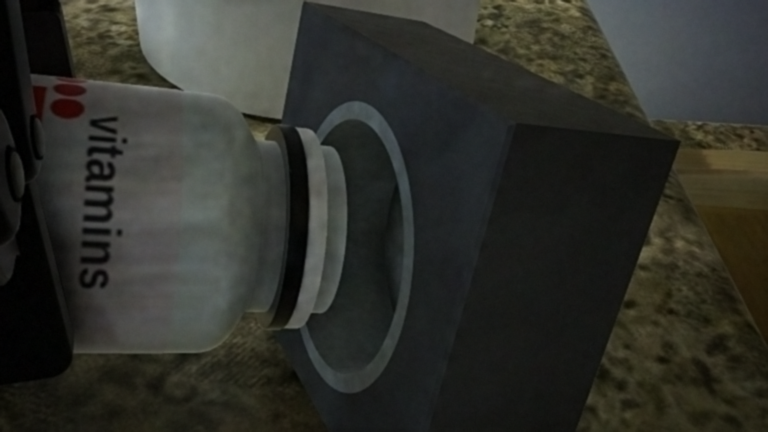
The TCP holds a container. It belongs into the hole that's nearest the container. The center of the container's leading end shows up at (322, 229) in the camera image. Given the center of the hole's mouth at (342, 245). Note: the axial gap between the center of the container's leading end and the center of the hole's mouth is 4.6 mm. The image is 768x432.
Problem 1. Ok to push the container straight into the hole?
Not yet. Tilt the container's tail end 8° closer to the camera, pivoting on its leading end. Move the container 3.3 mm down in the image. Then guide it straight in.
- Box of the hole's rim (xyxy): [296, 118, 403, 374]
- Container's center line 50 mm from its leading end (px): (59, 214)
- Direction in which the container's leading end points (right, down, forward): [0.94, 0.06, 0.33]
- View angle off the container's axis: 75°
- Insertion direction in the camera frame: [0.89, 0.04, 0.46]
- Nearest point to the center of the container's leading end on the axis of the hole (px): (322, 245)
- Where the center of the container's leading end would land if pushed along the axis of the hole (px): (343, 230)
